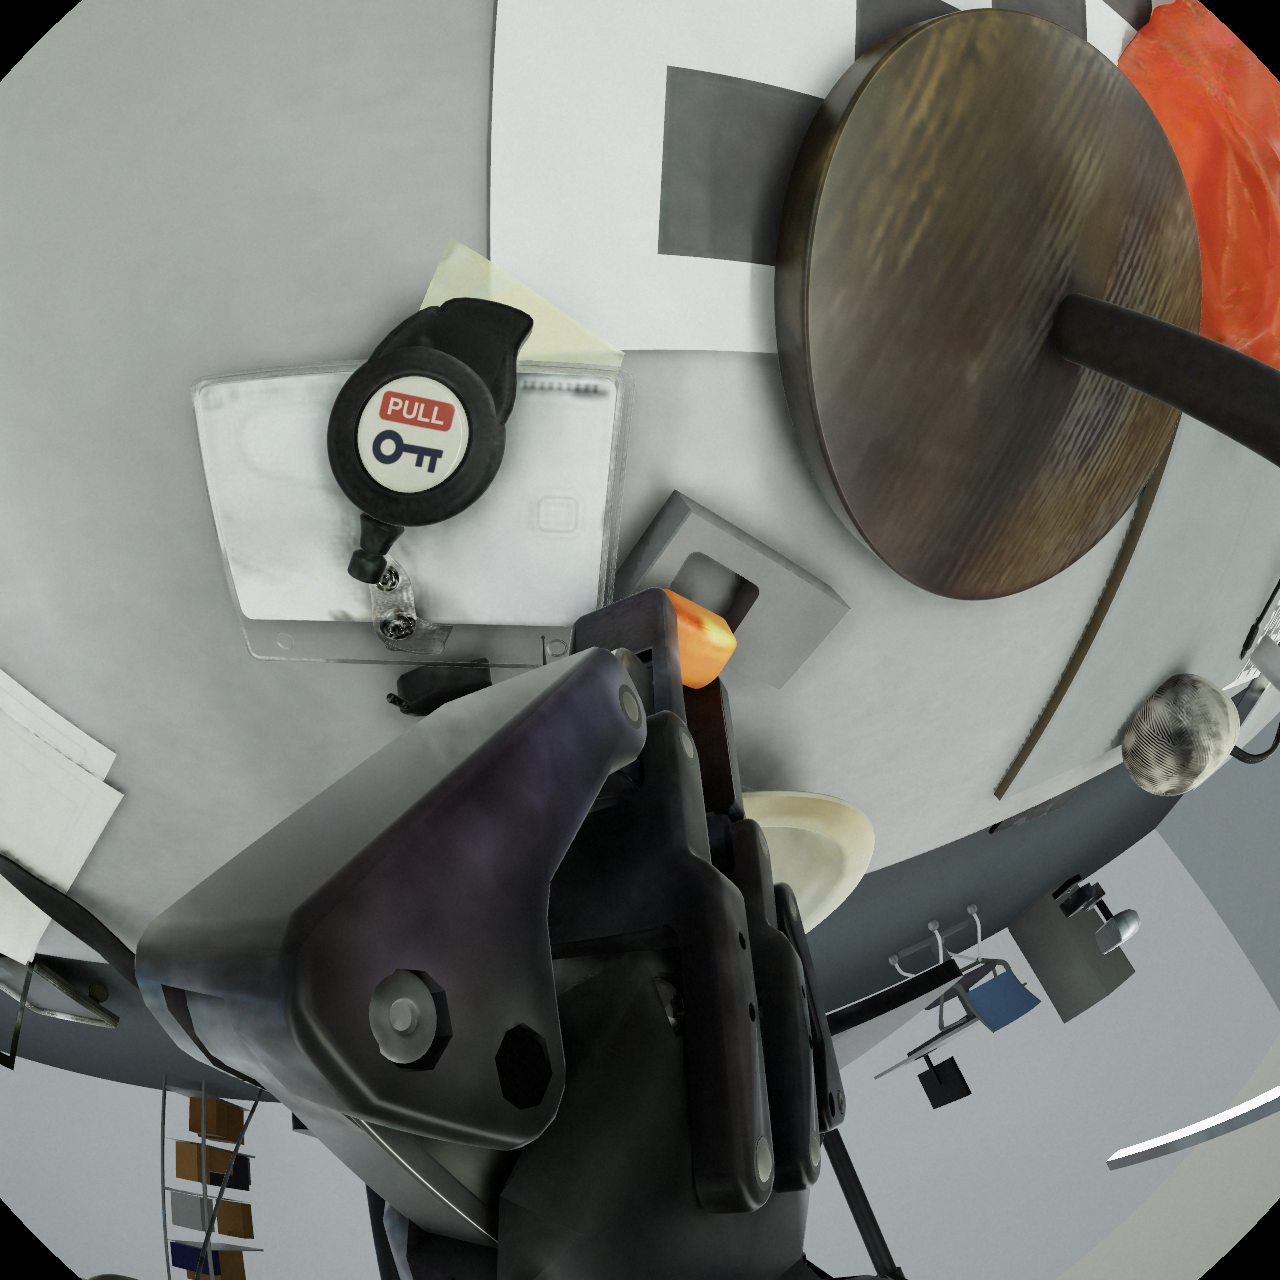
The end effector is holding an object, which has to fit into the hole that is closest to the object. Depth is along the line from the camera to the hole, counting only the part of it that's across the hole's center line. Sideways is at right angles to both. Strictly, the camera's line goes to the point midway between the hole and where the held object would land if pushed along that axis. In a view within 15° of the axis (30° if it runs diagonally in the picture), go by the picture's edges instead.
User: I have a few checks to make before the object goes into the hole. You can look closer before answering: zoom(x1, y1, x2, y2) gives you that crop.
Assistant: zoom(550, 470, 830, 750)
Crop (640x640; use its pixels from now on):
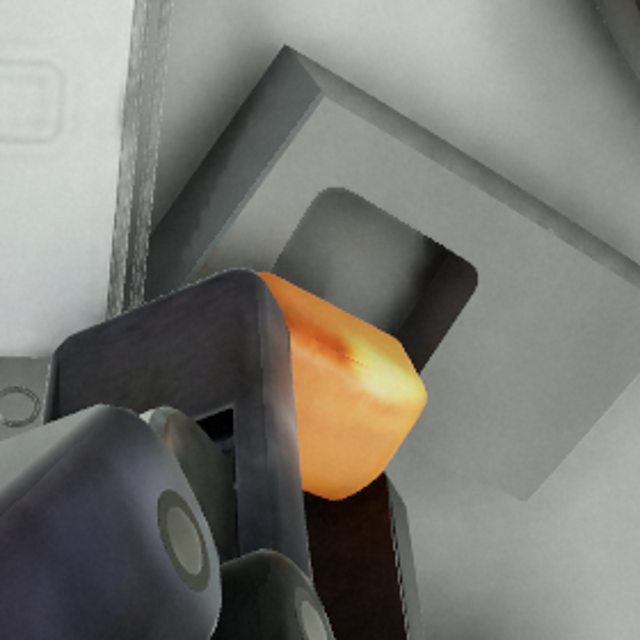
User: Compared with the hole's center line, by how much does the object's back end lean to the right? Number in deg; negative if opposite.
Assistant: 0
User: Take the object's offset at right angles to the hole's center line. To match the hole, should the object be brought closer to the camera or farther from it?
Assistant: Closer
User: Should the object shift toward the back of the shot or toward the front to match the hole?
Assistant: Toward the front
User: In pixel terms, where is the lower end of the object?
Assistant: (289, 356)
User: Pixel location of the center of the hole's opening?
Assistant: (366, 296)
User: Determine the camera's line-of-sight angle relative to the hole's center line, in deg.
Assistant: 40
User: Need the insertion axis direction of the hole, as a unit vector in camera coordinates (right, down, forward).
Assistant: [-0.25, -0.59, 0.77]
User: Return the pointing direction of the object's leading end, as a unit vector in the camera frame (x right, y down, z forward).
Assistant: [-0.25, -0.59, 0.77]
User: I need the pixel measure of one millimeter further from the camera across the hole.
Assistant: 7.5
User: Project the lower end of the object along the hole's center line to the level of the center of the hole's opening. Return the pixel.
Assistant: (288, 352)
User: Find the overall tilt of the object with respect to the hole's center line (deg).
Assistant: 0
